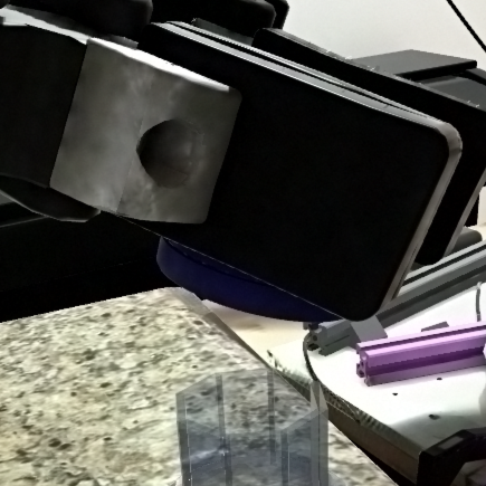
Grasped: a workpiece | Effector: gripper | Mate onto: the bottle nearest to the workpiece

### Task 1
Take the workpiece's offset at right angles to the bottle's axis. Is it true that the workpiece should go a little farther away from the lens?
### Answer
Yes
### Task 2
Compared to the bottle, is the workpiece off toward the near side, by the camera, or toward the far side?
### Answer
Toward the near side, 0.8 mm.
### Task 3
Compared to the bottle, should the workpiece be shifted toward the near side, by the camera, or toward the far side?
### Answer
Toward the far side, 0.8 mm.
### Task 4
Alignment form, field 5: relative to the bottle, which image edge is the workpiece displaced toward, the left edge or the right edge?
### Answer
Right edge
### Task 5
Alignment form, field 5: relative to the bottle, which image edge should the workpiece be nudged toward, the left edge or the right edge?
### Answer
Left edge
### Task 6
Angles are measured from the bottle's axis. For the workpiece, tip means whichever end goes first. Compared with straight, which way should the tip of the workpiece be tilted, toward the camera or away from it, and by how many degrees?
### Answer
Away from the camera, 2°
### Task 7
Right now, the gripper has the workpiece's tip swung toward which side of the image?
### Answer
Left
